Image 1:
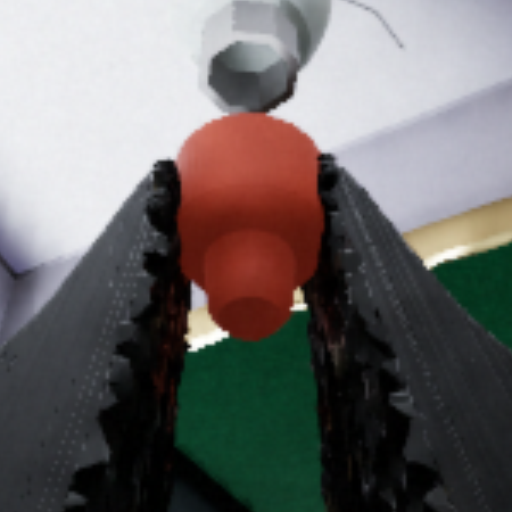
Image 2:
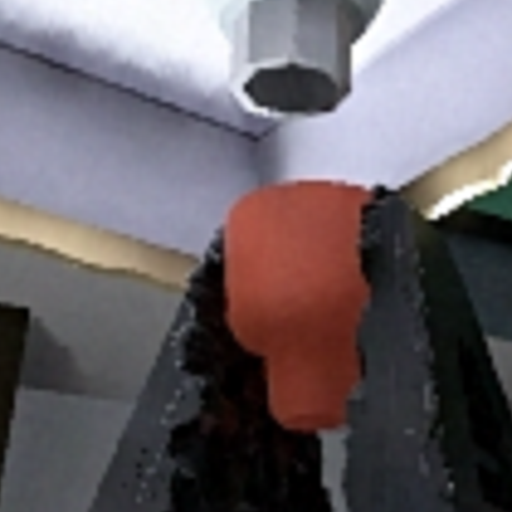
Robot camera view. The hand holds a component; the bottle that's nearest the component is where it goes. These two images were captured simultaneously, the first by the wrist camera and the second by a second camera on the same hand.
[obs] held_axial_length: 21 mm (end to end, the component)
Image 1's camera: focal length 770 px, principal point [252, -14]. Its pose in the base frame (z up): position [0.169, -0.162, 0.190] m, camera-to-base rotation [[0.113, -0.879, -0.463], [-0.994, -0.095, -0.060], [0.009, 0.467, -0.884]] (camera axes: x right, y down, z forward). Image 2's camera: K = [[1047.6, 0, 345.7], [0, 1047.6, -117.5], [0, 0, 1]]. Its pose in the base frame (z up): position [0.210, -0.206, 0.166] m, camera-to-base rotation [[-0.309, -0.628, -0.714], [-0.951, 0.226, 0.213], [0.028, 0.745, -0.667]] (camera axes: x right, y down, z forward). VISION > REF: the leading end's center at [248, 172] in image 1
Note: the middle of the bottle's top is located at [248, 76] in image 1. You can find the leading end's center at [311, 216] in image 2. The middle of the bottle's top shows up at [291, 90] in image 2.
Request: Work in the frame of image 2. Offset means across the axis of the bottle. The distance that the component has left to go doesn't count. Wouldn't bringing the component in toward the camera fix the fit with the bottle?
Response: Yes
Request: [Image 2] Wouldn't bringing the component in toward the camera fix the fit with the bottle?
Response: Yes
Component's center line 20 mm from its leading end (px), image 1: [250, 309]
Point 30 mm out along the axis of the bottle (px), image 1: [249, 244]
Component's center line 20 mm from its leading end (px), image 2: [314, 411]
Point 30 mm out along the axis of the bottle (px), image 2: [289, 358]
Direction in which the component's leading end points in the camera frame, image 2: [-0.04, -0.76, 0.65]
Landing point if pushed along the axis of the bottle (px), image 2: [310, 110]
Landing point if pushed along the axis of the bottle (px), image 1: [248, 107]
